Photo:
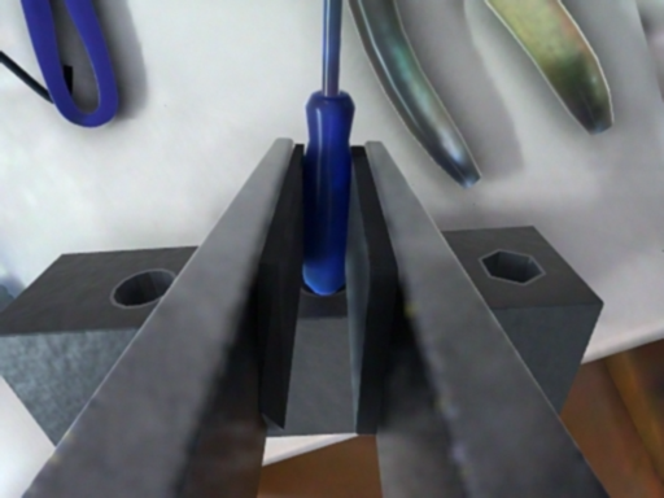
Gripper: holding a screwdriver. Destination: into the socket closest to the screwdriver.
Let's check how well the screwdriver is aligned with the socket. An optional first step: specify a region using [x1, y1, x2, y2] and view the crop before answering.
[190, 130, 430, 370]
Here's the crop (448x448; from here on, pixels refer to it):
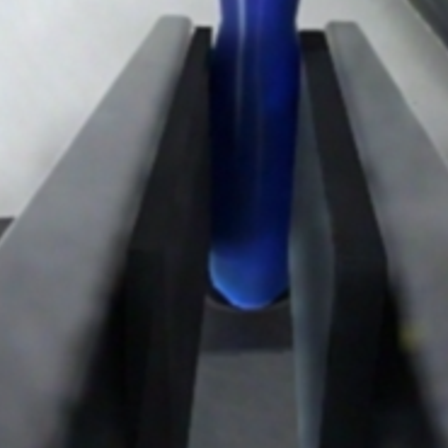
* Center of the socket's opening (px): [252, 274]
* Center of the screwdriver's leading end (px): [250, 287]
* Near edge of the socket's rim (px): [255, 308]
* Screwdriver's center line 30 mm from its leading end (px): [256, 108]
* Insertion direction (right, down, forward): [0.06, 0.84, 0.53]
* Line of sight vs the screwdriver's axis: 44.0°
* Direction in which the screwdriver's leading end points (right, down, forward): [-0.03, 0.76, 0.65]
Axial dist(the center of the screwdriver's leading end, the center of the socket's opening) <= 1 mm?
No
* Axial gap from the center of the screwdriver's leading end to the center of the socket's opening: 4.1 mm
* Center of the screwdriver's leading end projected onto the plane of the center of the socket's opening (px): [252, 310]
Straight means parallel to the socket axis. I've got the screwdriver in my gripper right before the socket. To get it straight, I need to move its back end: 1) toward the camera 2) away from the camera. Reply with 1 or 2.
2
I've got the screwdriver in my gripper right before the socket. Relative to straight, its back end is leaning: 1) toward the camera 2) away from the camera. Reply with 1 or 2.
1
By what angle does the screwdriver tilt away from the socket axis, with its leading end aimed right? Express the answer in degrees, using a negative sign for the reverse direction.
-4.9
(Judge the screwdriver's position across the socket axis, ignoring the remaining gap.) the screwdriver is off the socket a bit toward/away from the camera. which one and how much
toward, 8.8 mm
